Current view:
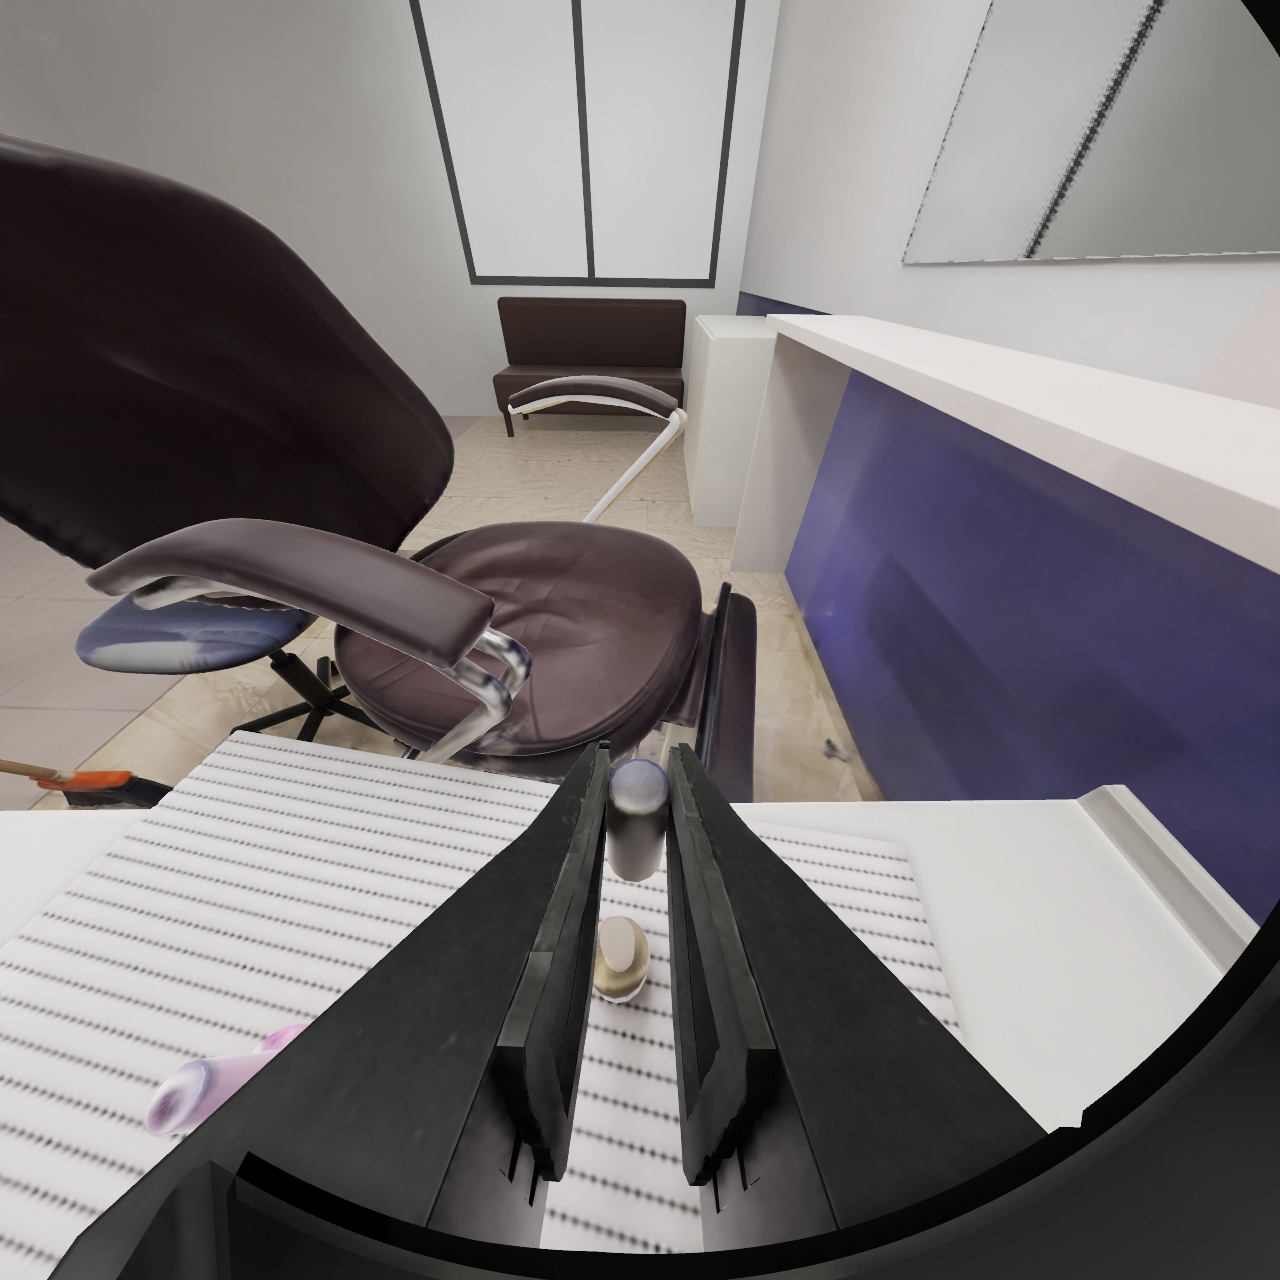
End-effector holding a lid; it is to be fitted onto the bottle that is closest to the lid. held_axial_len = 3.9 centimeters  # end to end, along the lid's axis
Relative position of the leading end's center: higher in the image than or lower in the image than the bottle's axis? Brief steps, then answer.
Leading end at (634, 852), bottle at (617, 938)
Gap along the axis ≈ 43.8 mm
Pushed straight on, it lands at (634, 892)
Its miss has a component of 46.0 px up in the image
Scale that way ≈ 3.45 px/mm
Offset = 46.0 / 3.45 = 13.3 mm
Final answer: higher
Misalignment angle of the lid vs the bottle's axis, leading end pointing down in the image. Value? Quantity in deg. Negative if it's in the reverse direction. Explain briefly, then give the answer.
Leading end at (634, 852)
30 mm back along its center line: (637, 802)
If it were straight, that would be at (634, 810)
The difference has a component of 8.2 px up in the image
At about 4.36 px/mm, that's 8.2 / 4.36 = 1.9 mm
Its upper end leans asin(1.9 / 30) = 4° that way, so its leading end points down in the image
Final answer: 4
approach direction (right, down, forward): [-0.01, 0.72, 0.70]
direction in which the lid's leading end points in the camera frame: [-0.03, 0.76, 0.65]
